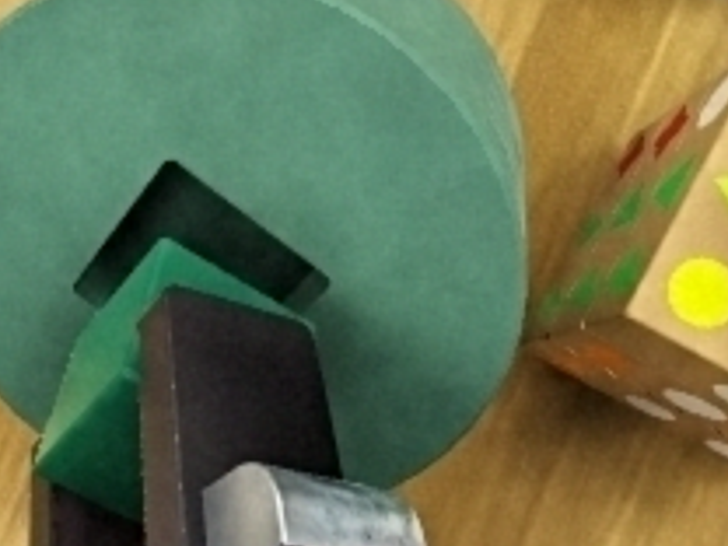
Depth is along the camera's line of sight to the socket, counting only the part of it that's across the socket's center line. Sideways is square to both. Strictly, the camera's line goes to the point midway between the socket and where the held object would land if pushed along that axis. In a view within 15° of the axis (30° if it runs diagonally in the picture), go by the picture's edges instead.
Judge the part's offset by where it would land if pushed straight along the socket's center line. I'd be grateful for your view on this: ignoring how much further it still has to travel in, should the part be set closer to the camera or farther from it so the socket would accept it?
closer
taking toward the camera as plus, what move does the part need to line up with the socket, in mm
+1.9 mm
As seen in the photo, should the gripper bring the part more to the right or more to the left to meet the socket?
It should bring it more to the left.
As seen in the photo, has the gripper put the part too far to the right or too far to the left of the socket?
It has put it too far to the right.
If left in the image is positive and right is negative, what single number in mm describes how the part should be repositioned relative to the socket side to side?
+2.8 mm
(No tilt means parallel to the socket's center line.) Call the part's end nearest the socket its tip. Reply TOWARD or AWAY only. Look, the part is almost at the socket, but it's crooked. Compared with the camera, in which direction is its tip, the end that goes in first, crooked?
TOWARD
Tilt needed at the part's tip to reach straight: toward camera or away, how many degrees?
Away, 7.0°
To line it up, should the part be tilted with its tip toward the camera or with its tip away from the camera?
Tilt it 7.0° with its tip away from the camera.
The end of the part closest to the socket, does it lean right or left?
It leans left.
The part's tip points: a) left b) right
a
